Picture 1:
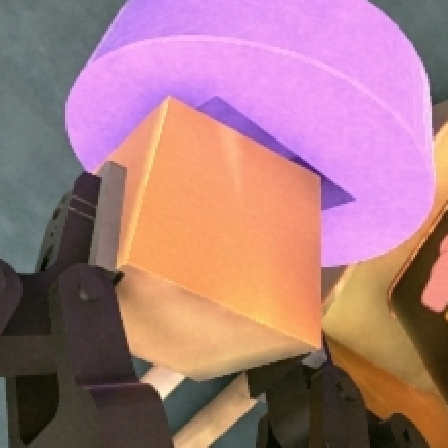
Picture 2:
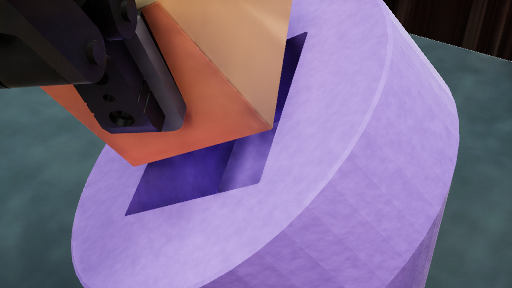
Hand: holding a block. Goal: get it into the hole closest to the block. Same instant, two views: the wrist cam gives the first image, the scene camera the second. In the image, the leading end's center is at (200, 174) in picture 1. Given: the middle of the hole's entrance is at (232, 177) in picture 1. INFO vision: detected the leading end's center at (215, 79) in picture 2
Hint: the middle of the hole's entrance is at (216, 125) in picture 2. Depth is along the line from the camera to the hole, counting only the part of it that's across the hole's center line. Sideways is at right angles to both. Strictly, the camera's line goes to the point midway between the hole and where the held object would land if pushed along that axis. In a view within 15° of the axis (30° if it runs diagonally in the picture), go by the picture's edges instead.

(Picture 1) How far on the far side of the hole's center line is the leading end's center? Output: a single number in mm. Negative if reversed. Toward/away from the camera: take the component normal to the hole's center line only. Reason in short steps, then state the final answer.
Picture 1: leading end at (200, 174), hole at (232, 177)
Picture 2: leading end at (215, 79), hole at (216, 125)
Let g be the gap along the axis, d the offset away from picture 1's camera, and s the offset to the right in picture 1
s ≈ -10.1 mm
In picture 1 it looks 1.9 mm out along the axis: 0.84 g + 0.55 d + 0.02 s = 1.9
In picture 2 it looks -9.7 mm across the axis (down is positive): 0.95 d + 0.3 s = -9.7
Solving: g = 7.1 mm, d = -7.0 mm
Answer: -7.0

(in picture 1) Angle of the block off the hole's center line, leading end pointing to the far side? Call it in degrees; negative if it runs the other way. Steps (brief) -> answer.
If it were straight, the block would be seen about 58° from end-on
It's seen about 56° from end-on
Its rear end leans 58 - 56 = 2° to the near side, so its leading end points to the far side
Answer: 2

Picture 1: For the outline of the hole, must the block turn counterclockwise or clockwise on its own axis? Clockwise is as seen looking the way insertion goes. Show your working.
Across its leading end, its midline runs from (126, 137) to (266, 207)
Matched to the hole, that would run from (129, 134) to (262, 209)
So it's rolled about 4° counterclockwise
Answer: clockwise

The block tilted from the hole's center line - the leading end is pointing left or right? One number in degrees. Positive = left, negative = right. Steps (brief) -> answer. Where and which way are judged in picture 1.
Leading end at (200, 174)
30 mm back along its center line: (186, 265)
If it were straight, that would be at (171, 262)
The difference has a component of 15.4 px right
At about 3.69 px/mm, that's 15.4 / 3.69 = 4.2 mm
Its rear end leans asin(4.2 / 30) = 8° that way, so its leading end points left
Answer: 8
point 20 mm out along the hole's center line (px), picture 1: (217, 230)
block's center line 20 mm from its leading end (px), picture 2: (173, 37)
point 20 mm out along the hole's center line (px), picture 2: (170, 81)
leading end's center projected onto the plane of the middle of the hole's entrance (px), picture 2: (229, 94)
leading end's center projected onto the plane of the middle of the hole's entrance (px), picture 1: (205, 156)

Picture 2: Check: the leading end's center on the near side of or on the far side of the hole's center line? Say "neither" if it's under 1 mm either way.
far side

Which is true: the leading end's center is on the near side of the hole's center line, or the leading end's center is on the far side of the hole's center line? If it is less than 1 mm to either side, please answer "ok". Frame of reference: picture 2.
far side

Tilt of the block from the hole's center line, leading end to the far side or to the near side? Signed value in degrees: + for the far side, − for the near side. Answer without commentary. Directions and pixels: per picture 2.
8

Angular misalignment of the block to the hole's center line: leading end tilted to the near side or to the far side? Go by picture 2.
far side
